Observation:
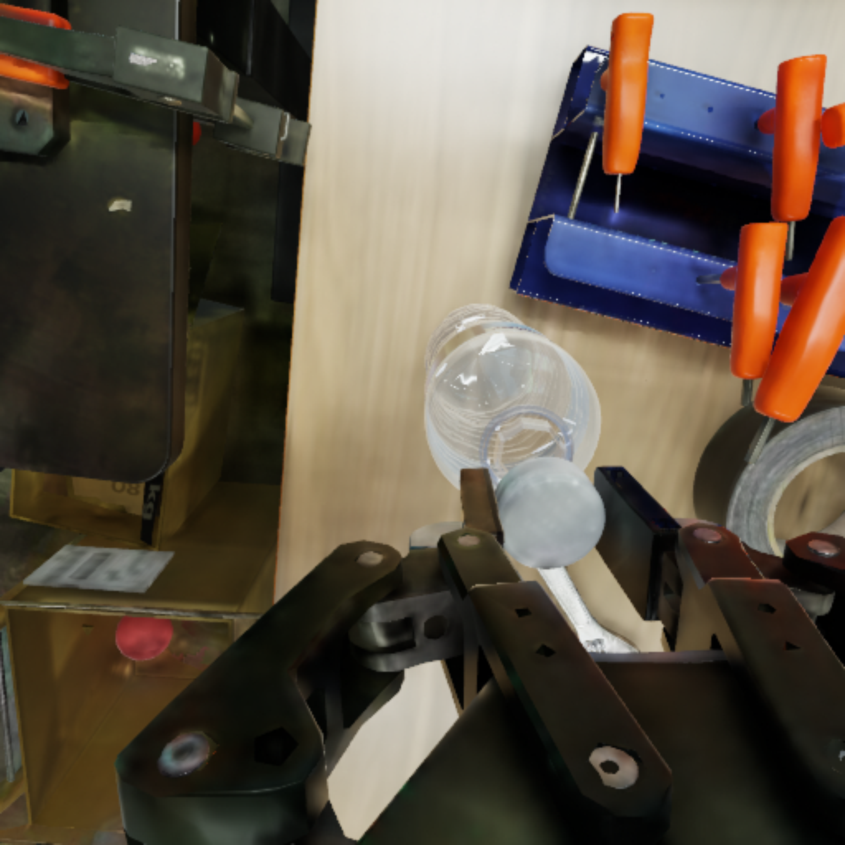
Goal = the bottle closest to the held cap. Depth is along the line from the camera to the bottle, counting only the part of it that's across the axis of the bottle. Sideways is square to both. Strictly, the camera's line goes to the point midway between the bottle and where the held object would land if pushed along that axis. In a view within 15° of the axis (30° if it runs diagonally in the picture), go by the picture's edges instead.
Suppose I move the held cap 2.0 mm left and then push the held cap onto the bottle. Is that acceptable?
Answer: No. That move goes the wrong way. Tilt the held cap's tail end 8 deg towards the camera, pivoting on its leading end. Shift the held cap 2.0 mm right. Then slide it straight on.
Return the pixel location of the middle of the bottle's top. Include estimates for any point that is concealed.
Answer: (531, 458)
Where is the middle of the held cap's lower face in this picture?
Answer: (542, 503)
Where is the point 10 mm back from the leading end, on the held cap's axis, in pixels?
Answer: (550, 525)
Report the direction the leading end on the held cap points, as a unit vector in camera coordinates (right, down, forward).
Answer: [-0.03, -0.40, 0.92]
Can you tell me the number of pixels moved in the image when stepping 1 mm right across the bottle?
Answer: 3.4
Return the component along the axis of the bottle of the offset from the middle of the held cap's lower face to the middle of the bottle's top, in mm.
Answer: 28.8
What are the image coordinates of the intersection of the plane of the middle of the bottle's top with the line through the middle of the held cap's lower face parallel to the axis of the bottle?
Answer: (526, 465)
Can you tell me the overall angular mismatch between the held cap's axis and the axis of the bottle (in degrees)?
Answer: 8
